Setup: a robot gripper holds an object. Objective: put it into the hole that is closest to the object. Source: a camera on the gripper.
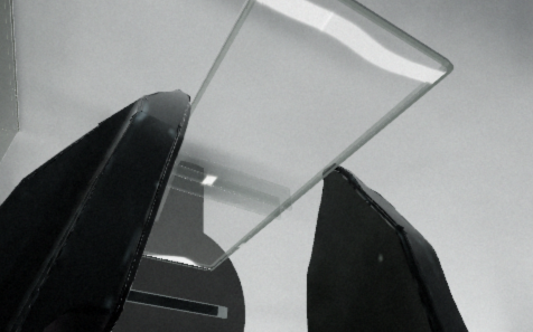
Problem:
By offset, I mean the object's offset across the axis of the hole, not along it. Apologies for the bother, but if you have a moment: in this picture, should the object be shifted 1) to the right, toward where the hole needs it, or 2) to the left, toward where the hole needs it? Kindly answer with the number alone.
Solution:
1
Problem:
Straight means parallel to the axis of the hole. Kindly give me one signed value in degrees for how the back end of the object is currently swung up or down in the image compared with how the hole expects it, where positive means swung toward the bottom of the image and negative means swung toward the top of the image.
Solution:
-3°
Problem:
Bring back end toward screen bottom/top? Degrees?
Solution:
Toward screen bottom, 3°
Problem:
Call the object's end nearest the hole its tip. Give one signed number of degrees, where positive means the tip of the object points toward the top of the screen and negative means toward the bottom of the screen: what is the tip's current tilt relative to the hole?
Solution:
-3
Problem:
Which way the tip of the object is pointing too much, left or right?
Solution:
It points too much to the left.
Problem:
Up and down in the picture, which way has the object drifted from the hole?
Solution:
Up
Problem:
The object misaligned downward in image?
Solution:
No
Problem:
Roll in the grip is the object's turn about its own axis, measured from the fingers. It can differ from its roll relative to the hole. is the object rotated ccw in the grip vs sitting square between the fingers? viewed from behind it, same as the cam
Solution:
yes
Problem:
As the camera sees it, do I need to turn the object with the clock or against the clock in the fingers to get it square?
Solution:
with
